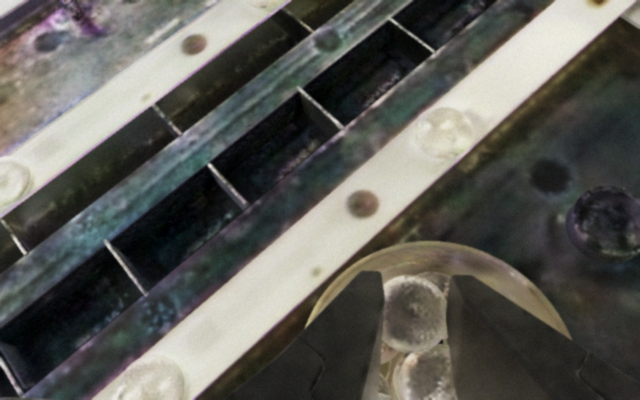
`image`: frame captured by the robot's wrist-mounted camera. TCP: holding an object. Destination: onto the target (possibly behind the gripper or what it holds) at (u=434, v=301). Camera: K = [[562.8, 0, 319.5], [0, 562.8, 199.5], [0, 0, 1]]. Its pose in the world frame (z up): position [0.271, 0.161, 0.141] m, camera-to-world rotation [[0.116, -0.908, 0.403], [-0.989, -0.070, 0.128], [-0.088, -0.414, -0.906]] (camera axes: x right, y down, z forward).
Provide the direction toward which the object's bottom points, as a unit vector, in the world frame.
[0.06, 0.08, -1.00]
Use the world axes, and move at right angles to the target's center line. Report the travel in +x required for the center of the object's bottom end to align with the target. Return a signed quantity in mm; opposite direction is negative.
+5.3
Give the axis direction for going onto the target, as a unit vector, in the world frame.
[0.00, 0.00, -1.00]
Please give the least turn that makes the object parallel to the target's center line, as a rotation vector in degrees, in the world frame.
[-5, 3, 0]
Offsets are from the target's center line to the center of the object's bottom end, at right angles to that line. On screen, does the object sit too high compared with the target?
No
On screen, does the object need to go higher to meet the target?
Yes
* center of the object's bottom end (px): (409, 313)
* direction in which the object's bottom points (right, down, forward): [0.02, 0.36, 0.93]
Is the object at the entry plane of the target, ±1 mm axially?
no
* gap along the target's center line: 8.5 mm
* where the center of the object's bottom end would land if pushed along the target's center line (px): (407, 322)
